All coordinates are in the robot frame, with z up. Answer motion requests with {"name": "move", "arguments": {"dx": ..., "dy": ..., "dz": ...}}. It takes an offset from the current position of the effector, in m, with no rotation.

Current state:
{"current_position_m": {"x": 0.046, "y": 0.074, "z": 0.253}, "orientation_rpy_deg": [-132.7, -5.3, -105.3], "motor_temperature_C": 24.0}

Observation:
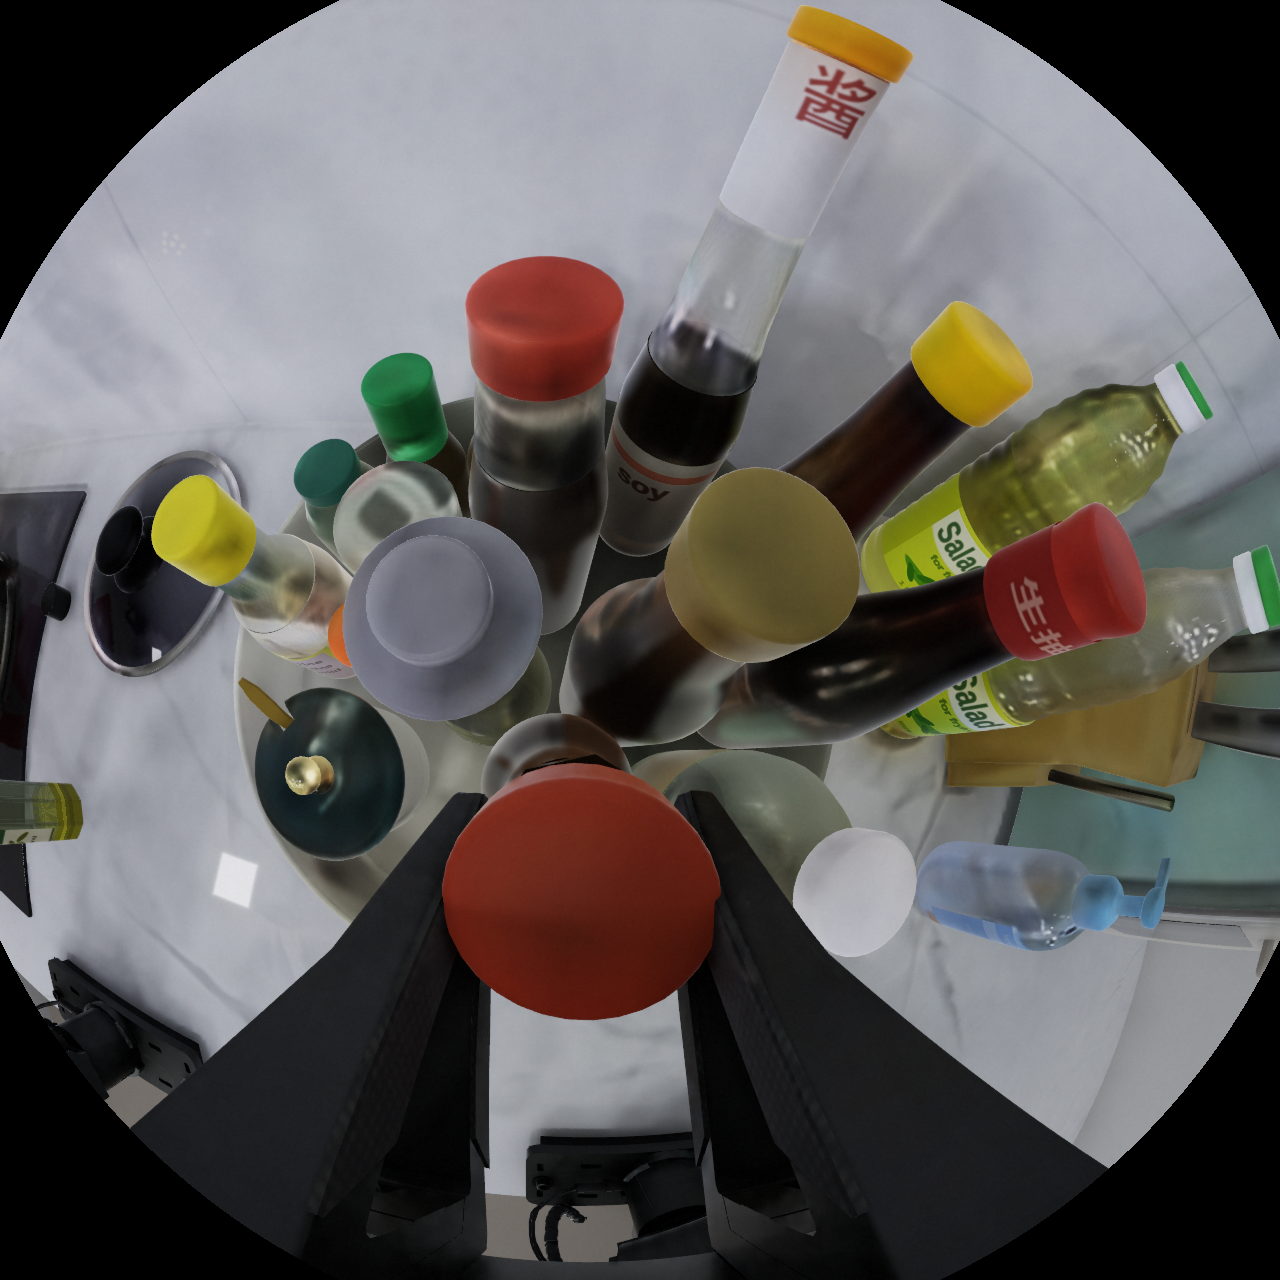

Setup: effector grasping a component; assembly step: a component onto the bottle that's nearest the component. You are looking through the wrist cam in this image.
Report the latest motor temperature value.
24.0 C
